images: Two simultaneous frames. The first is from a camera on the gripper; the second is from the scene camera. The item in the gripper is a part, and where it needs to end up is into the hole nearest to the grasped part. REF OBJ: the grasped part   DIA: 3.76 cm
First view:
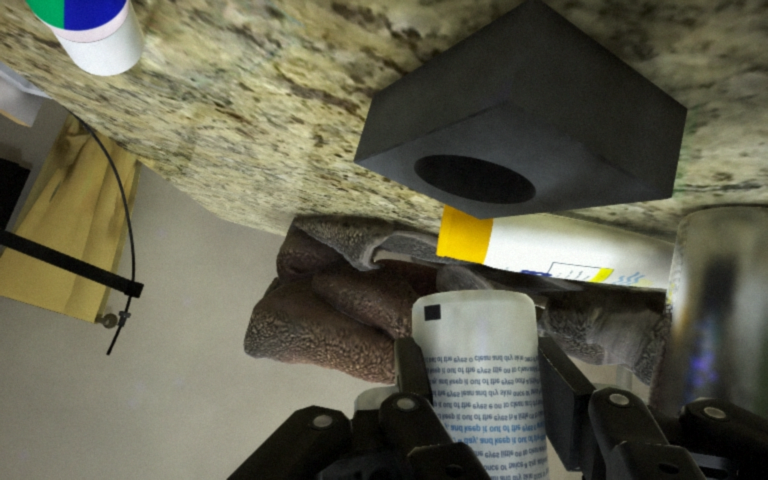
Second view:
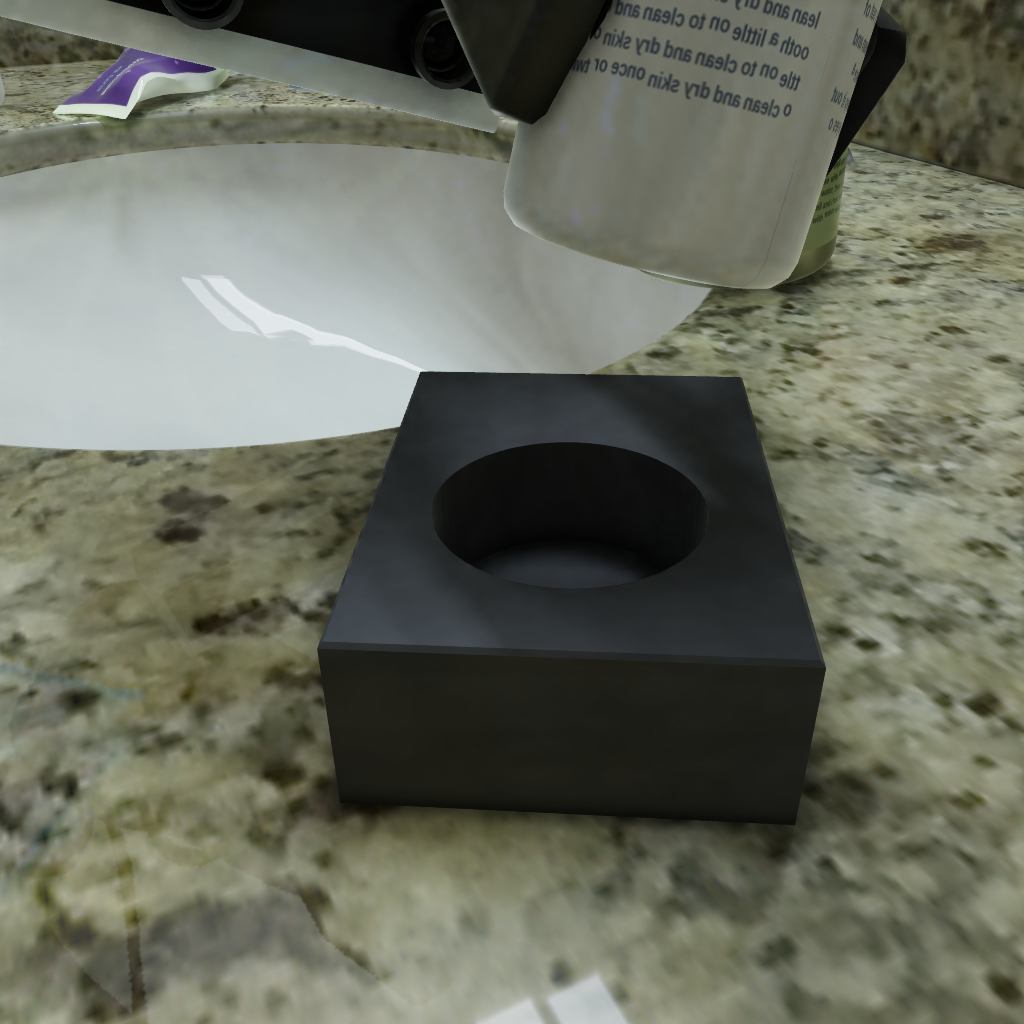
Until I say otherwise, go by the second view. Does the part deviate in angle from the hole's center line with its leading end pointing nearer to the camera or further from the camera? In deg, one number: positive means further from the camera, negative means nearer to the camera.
-11.4
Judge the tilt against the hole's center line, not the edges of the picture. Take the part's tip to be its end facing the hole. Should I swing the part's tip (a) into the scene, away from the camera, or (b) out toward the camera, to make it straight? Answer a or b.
a
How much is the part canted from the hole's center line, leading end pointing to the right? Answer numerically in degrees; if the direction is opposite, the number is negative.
-12.4
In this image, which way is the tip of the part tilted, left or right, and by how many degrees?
Left, 12.4 degrees
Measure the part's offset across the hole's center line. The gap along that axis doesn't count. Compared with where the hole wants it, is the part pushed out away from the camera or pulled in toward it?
Pushed out
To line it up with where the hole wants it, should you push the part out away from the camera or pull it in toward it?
Pull in
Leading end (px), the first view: [471, 296]
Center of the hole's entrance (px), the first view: [473, 181]
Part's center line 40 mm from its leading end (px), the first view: [479, 432]
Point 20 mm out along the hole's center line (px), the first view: [458, 240]
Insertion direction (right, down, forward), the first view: [0.27, -0.95, 0.18]
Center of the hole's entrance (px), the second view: [569, 506]
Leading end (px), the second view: [641, 256]
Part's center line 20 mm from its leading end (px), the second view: [685, 89]
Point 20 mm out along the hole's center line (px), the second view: [571, 379]
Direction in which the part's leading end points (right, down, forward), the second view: [-0.22, 0.91, 0.36]
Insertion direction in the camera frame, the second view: [0.01, 0.85, 0.53]
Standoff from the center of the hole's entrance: 36 mm
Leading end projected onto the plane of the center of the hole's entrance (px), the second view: [627, 499]
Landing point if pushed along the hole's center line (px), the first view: [498, 190]
